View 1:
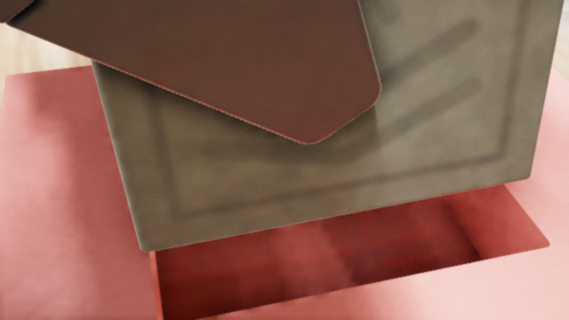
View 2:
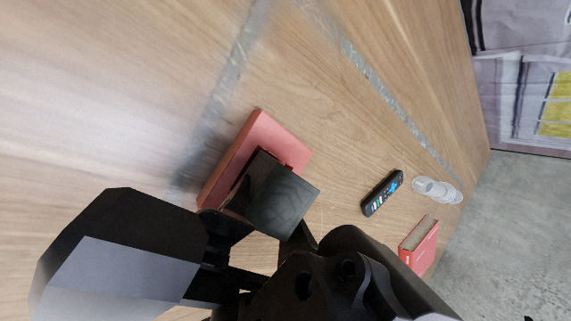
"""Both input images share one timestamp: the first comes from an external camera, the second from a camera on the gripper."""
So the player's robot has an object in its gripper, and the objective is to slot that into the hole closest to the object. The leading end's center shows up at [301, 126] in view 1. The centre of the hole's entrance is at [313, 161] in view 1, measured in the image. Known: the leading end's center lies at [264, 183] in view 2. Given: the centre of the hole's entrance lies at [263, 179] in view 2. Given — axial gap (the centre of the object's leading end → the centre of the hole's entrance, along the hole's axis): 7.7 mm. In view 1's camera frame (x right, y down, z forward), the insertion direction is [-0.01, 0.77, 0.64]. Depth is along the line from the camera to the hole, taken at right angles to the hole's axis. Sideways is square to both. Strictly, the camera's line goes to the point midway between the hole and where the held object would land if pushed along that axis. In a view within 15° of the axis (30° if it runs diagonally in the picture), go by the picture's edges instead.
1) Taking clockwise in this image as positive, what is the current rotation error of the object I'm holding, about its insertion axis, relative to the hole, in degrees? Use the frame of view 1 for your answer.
+2°
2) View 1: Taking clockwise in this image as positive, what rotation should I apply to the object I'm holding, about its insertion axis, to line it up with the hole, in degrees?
-2°
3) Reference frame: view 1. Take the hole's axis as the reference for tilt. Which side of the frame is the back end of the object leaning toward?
Left
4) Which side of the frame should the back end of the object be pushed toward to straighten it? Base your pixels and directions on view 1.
Right
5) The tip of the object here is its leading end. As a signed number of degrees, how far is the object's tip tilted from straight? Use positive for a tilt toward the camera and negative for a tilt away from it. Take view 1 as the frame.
+6°
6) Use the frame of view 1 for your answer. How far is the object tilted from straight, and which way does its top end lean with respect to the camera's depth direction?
6 degrees, top end away from the camera
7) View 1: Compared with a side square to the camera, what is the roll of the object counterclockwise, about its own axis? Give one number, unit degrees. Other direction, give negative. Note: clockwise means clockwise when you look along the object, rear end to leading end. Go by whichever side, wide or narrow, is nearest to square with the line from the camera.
+12
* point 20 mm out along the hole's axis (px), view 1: [318, 65]
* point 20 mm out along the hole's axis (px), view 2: [271, 186]
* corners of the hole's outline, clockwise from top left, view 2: [258, 144], [293, 167], [267, 210], [226, 193]
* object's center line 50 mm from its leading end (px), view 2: [281, 204]
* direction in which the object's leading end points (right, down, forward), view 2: [-0.39, -0.23, 0.89]
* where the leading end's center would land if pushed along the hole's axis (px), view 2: [261, 180]
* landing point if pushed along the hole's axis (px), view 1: [300, 160]
